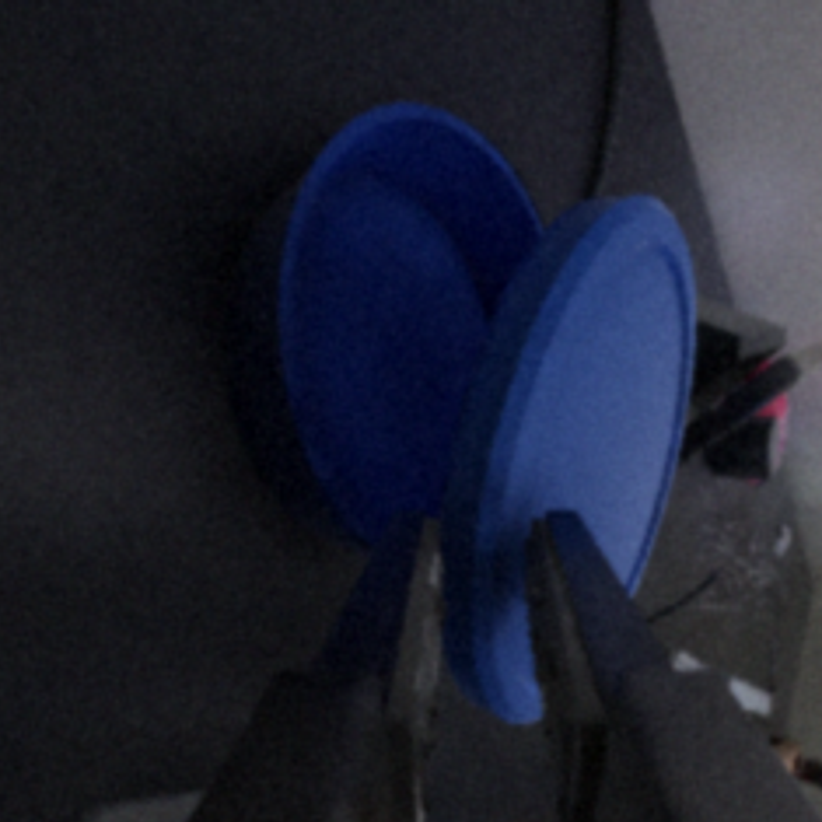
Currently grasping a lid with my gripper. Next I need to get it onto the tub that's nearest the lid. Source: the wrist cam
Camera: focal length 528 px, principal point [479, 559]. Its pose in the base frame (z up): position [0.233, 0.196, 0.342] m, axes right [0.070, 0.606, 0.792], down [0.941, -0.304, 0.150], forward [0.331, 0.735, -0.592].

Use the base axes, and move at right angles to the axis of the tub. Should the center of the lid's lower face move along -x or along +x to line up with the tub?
-x

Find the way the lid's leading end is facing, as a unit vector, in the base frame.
[-0.16, -0.07, -0.99]

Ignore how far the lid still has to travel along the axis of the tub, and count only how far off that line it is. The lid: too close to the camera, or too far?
Too far

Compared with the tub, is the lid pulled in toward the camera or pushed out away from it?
Pushed out

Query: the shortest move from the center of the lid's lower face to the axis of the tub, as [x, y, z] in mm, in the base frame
[-22.2, -2.2, 0.0]

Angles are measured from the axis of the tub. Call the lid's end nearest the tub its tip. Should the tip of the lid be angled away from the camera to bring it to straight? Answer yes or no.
yes

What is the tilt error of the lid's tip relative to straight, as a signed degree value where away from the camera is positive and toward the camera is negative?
-5°

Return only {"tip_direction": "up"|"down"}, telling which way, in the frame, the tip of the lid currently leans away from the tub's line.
{"tip_direction": "up"}

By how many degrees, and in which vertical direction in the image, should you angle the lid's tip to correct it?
8° down

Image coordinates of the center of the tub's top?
[469, 372]

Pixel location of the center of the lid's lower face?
[577, 479]

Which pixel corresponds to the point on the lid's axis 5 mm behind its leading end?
[600, 484]

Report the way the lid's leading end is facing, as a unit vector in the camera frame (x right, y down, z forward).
[-0.83, -0.27, 0.48]

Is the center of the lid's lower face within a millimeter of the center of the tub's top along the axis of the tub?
No

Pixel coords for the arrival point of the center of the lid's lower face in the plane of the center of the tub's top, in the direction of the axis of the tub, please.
[482, 472]

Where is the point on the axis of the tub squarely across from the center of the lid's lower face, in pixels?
[571, 365]
